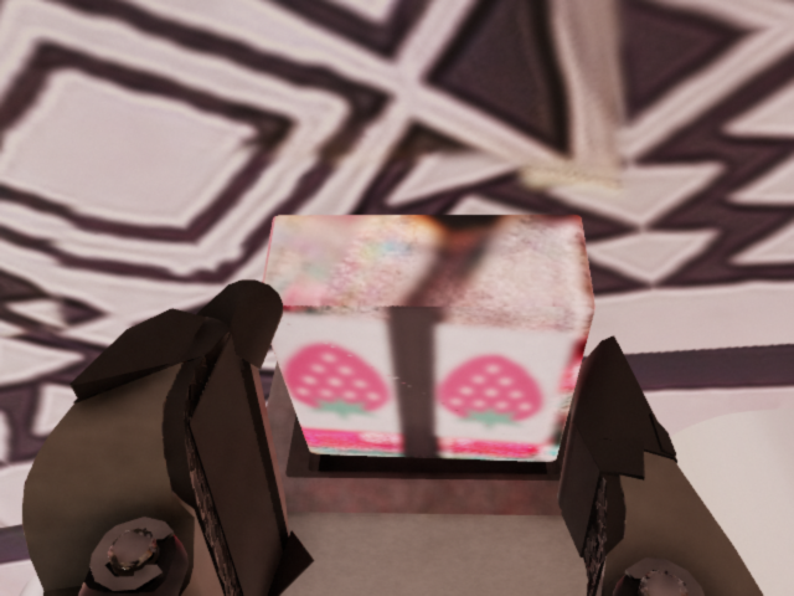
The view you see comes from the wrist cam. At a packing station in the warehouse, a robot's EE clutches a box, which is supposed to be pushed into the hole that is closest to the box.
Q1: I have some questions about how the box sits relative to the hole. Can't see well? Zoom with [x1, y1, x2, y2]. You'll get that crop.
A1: [180, 116, 660, 596]
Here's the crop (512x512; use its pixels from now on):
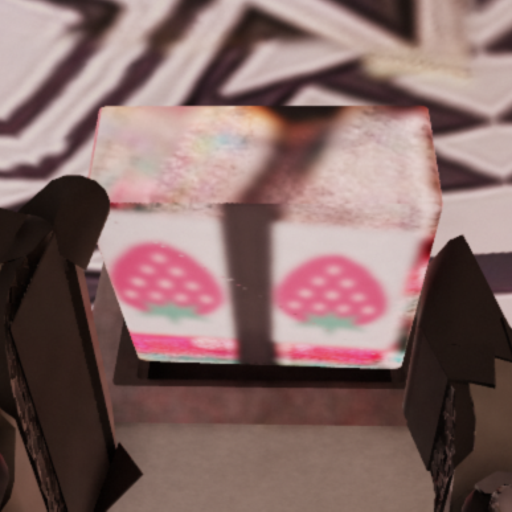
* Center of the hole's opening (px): (269, 343)
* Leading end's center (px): (269, 325)
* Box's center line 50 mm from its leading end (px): (286, 186)
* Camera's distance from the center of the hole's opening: 16.4 cm
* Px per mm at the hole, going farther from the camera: 3.7
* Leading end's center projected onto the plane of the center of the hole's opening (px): (269, 342)
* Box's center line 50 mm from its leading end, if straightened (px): (273, 128)
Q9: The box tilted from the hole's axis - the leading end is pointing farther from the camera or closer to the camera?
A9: Farther
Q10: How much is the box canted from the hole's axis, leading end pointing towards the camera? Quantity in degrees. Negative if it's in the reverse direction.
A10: -15
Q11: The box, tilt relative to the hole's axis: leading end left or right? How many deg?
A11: Left, 2°
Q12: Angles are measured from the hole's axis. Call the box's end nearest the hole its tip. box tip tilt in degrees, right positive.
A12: -2
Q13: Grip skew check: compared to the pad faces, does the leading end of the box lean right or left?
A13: Left
